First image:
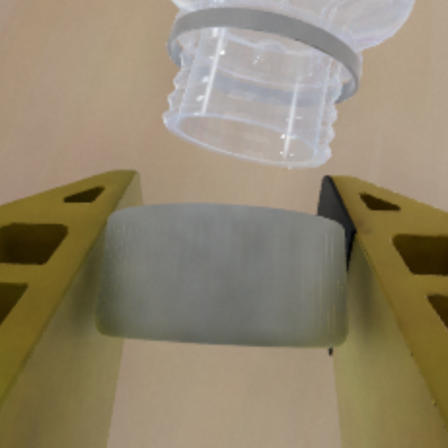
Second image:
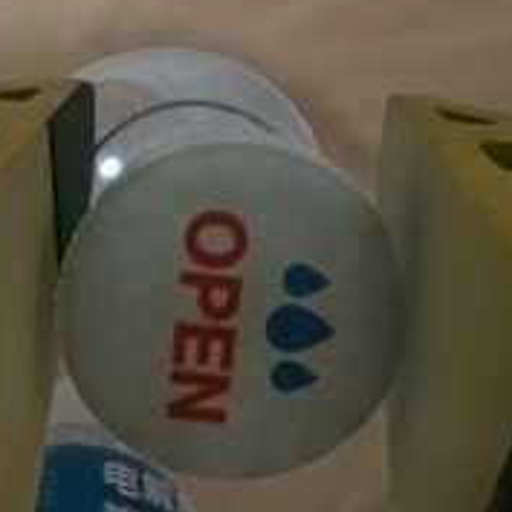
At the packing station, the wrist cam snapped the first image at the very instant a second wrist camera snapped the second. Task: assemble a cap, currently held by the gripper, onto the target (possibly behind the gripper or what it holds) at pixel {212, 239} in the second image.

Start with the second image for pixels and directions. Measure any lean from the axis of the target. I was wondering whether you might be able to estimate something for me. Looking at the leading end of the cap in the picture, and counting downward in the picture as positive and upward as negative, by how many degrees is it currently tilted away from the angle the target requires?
-4°

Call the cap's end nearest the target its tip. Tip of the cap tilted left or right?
Right

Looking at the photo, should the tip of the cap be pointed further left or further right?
It should be pointed further left.

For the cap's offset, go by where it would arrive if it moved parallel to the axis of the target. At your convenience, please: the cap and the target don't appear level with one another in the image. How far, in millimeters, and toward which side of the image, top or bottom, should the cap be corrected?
Toward the top, 3.5 mm
